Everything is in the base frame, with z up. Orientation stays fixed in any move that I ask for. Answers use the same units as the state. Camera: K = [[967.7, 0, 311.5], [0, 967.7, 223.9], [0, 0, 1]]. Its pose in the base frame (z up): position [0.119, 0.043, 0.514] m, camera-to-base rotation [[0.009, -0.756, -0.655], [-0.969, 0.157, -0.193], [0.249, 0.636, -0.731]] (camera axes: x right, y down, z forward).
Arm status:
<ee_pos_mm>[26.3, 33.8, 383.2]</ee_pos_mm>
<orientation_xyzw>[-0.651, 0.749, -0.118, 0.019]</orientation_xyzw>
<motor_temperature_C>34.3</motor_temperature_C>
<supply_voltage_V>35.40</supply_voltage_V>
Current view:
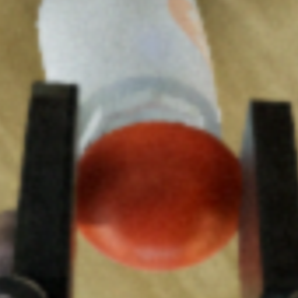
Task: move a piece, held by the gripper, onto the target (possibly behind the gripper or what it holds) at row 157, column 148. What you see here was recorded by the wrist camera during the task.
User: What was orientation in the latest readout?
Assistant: [-0.651, 0.749, -0.118, 0.019]
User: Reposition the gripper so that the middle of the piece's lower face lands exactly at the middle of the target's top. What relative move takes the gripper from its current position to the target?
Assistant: [-1.7, 0.7, -11.9]
